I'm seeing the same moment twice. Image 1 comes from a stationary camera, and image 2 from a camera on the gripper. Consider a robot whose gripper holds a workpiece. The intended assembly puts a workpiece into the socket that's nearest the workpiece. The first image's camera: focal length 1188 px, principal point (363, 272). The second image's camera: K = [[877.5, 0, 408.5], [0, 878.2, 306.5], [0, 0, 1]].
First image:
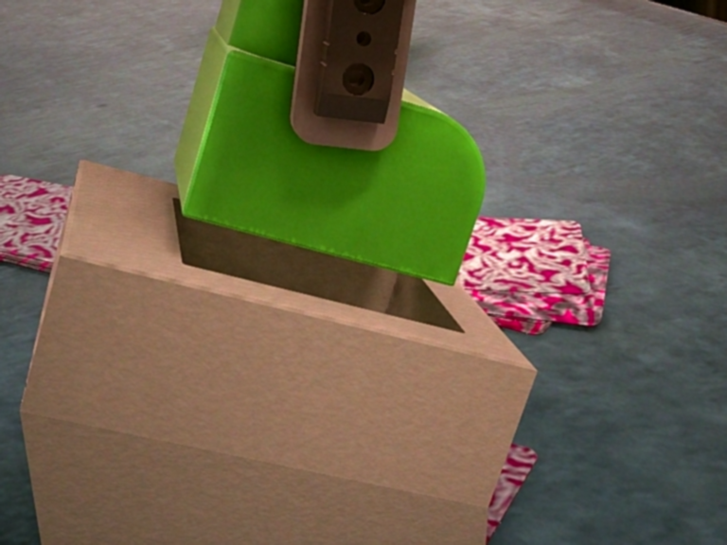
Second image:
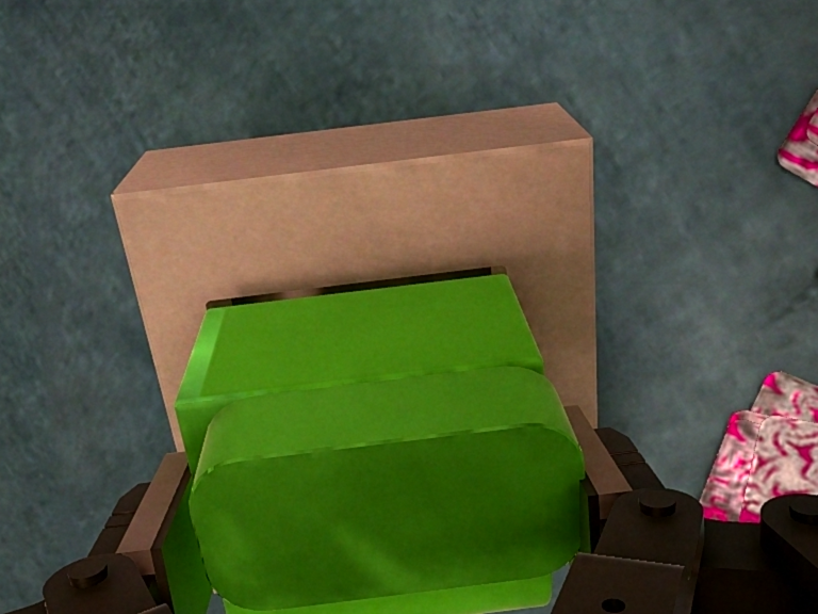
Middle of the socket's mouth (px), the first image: (308, 260)
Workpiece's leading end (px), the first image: (303, 220)
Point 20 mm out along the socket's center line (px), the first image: (332, 183)
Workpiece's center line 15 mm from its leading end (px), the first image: (321, 161)
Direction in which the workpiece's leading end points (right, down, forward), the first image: [-0.30, 0.93, 0.22]
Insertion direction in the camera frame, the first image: [-0.30, 0.93, 0.22]
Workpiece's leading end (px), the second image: (375, 422)
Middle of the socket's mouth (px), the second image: (374, 415)
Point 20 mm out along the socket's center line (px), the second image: (376, 467)
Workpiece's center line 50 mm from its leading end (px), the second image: (383, 588)
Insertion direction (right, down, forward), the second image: [-0.06, -0.42, 0.91]
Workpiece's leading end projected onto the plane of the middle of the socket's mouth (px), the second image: (374, 400)
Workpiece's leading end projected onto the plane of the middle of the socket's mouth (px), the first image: (292, 256)

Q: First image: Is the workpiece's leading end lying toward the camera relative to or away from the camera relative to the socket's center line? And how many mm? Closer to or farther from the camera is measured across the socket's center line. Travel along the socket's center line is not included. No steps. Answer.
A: 0 mm
